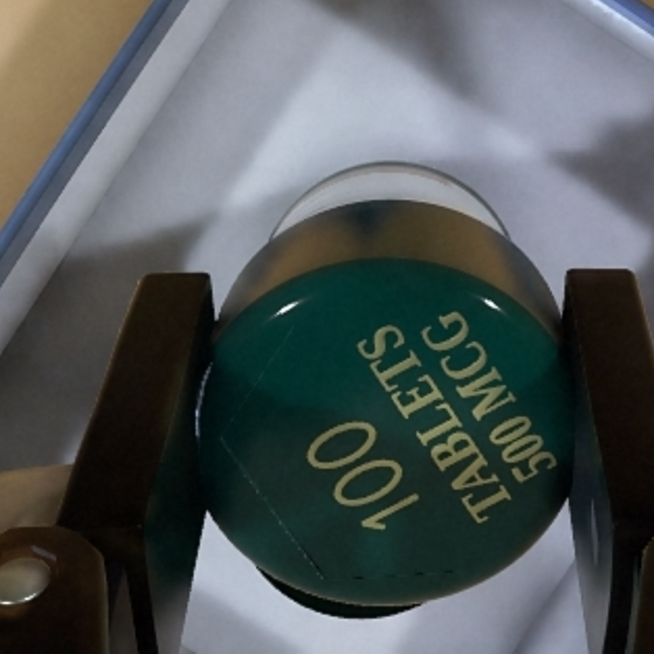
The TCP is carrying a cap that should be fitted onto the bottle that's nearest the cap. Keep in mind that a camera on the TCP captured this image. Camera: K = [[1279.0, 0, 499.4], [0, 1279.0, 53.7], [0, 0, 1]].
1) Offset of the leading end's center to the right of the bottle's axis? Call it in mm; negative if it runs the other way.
1.3

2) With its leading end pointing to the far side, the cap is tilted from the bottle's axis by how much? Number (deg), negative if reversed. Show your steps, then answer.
If it were straight, the cap would be seen about 17° from end-on
It's seen about 30° from end-on
Its rear end leans 30 - 17 = 13° to the far side, so its leading end points to the near side
Answer: -13

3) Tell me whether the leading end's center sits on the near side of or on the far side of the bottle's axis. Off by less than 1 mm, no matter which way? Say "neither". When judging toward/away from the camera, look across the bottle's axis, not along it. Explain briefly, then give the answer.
Leading end at (391, 357), bottle at (363, 492)
Gap along the axis ≈ 6.9 mm
Pushed straight on, it lands at (393, 340)
Its miss has a component of 154.6 px to the near side
Scale that way ≈ 8.31 px/mm
Offset = 154.6 / 8.31 = 18.6 mm
Answer: Near side

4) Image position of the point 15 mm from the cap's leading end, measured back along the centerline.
(386, 433)

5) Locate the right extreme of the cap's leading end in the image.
(564, 373)

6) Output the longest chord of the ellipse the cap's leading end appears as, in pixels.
351 px

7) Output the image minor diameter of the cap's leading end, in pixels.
311 px

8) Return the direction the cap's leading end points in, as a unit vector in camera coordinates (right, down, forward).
[-0.05, -0.28, 0.96]

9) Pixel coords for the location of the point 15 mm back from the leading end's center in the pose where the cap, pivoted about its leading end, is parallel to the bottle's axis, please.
(386, 401)
